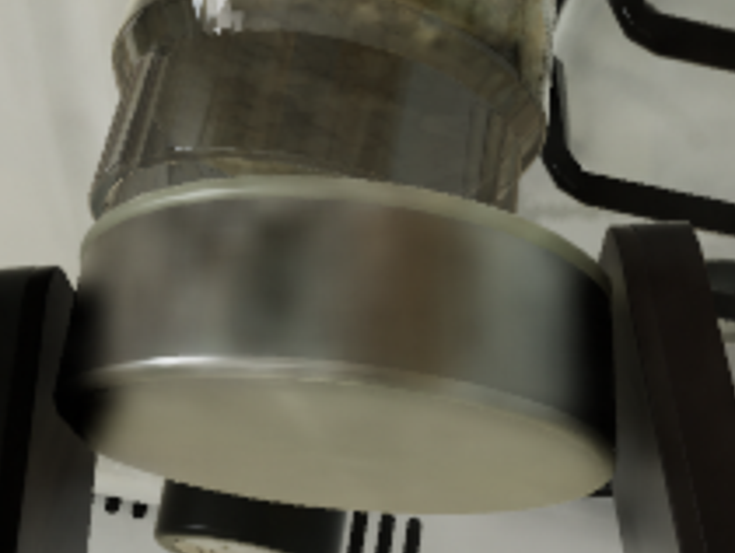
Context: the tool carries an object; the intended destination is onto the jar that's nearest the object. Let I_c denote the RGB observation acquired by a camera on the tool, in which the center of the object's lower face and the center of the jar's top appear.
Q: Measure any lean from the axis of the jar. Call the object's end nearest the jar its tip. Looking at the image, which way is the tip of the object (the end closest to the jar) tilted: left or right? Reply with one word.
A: left
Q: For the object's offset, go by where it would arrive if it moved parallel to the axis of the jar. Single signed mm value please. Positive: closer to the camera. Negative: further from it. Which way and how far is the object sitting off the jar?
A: 3.2
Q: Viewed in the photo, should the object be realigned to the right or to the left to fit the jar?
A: Left
